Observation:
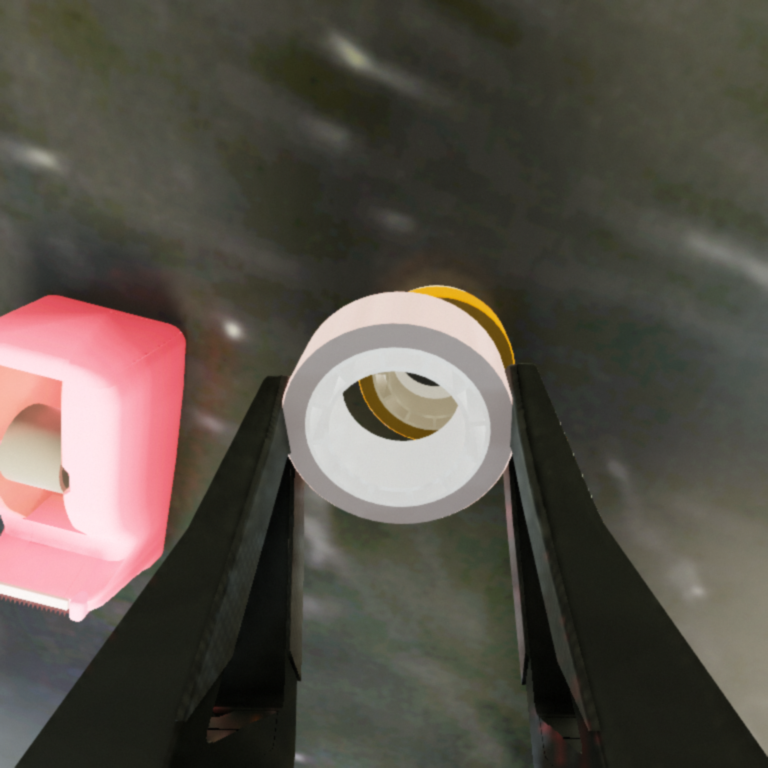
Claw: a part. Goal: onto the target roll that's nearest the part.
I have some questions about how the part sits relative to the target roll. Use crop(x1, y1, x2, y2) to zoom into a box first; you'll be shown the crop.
crop(230, 180, 670, 620)
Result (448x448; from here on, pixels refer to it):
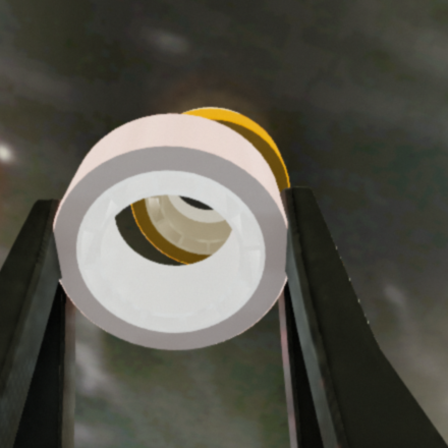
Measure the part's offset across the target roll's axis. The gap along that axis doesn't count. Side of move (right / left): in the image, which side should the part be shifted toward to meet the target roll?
Right
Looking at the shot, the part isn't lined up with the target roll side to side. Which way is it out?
Left
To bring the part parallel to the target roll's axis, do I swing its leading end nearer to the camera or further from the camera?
further
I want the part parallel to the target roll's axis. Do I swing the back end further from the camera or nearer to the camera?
nearer
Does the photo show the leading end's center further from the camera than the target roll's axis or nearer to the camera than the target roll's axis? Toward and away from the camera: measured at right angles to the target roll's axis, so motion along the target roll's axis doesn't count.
nearer
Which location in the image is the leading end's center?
[174, 214]
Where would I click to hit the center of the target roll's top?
[208, 196]
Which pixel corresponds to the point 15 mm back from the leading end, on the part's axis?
[170, 251]
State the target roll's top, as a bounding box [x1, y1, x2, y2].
[129, 117, 289, 267]
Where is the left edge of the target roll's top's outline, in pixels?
[129, 190]
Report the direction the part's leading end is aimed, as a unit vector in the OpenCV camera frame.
[0.08, -0.45, 0.89]
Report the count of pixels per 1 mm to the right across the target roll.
3.8
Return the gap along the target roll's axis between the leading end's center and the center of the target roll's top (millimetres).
31.6 mm
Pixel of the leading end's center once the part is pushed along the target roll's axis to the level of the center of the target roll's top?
[181, 169]
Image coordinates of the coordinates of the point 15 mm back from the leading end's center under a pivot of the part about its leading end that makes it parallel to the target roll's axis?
[169, 245]
